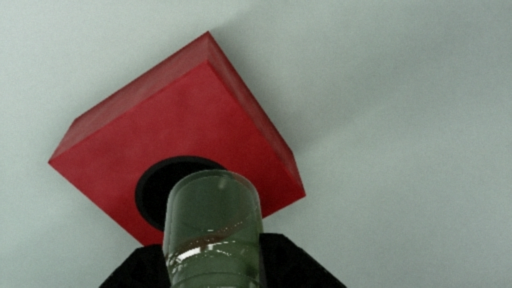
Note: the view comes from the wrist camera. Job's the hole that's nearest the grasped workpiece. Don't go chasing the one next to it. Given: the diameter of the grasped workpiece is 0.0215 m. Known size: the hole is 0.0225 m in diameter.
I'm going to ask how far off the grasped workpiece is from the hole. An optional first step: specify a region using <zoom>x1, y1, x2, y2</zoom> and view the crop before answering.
<zoom>50, 8, 330, 288</zoom>
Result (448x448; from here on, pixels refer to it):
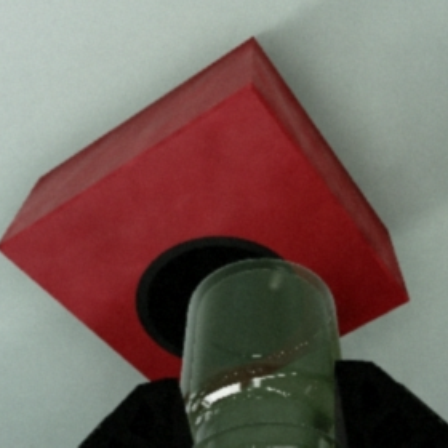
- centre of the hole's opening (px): (221, 305)
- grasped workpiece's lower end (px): (262, 309)
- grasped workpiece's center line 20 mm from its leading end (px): (264, 428)
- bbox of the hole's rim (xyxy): [146, 246, 293, 358]
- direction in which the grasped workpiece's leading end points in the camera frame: [-0.10, -0.62, 0.78]
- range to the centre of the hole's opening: 10.0 cm
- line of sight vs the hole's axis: 40°
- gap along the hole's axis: 4.0 mm
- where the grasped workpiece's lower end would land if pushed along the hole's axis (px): (262, 293)
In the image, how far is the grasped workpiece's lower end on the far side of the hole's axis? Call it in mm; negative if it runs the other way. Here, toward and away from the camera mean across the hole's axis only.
-2.6
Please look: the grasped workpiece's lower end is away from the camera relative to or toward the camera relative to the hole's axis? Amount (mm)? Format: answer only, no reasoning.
toward, 2.6 mm
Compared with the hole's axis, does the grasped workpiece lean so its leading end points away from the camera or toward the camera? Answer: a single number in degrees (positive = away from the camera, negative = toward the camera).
-7
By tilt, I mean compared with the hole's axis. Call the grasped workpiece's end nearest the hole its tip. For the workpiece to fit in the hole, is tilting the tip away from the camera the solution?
Yes
